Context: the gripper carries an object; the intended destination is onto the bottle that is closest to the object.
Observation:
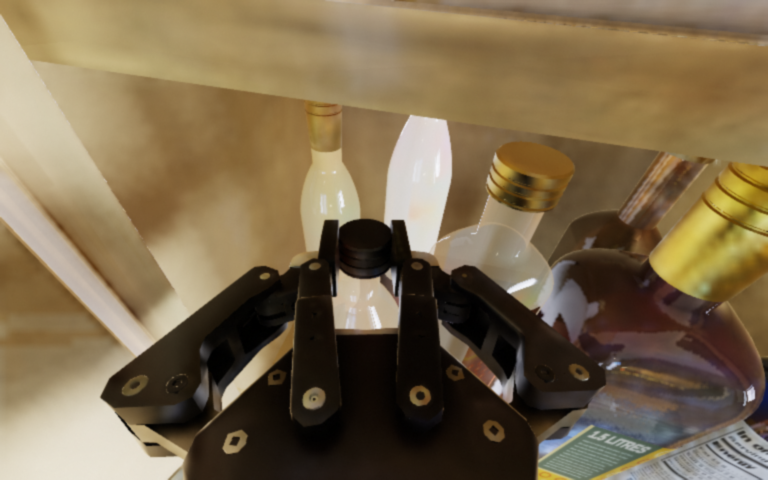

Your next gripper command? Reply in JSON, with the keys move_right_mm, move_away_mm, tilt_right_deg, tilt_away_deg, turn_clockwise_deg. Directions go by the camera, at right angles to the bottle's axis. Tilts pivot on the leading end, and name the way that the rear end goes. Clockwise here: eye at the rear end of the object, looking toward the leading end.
{"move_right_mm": -3.5, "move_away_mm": -1.8, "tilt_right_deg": 1, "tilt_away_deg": -7, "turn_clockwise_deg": 0}

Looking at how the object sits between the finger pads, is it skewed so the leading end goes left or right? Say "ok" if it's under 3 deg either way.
ok

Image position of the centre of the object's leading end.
(364, 261)

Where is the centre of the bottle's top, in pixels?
(358, 267)

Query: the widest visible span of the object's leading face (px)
54 px

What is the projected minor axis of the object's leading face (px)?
35 px

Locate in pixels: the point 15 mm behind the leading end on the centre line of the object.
(365, 238)

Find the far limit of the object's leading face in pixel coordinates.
(364, 245)

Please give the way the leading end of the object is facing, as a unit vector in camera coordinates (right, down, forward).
[-0.04, 0.81, 0.58]

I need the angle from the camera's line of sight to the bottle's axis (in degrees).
42 deg

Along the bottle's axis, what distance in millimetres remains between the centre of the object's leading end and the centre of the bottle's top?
3.6 mm

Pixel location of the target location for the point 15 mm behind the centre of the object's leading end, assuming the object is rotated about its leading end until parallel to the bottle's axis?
(365, 241)

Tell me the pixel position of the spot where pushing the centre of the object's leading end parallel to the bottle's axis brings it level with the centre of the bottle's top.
(364, 265)
